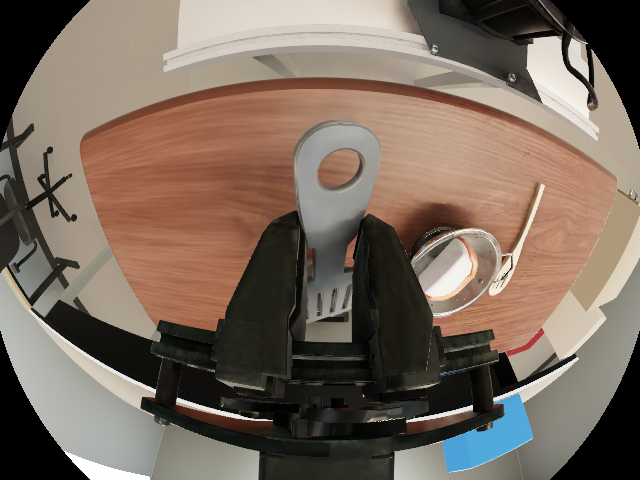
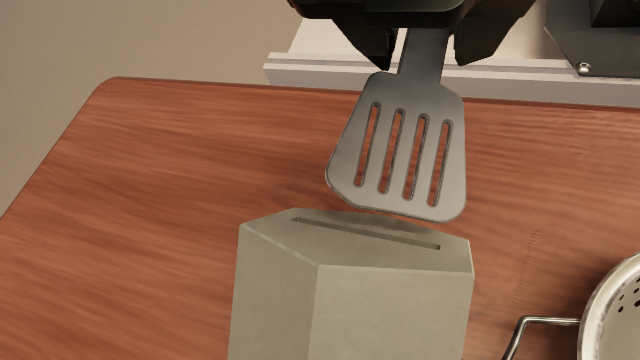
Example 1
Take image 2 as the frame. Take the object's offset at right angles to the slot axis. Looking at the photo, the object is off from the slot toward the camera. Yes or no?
Yes
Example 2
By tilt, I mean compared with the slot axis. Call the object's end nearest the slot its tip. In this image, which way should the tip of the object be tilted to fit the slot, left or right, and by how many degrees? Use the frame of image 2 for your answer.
Right, 5 degrees
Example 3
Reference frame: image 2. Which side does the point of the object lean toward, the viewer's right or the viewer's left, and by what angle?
The viewer's left, 5°
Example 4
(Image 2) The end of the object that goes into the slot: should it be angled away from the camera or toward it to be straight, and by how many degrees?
Away from the camera, 18°
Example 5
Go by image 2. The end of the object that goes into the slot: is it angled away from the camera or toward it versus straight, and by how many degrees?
Toward the camera, 18°
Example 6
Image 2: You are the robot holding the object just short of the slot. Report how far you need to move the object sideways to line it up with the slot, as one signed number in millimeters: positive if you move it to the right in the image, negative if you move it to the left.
-6.9 mm
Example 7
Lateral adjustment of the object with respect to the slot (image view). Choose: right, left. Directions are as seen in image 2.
Left
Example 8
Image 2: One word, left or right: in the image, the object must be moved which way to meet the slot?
left
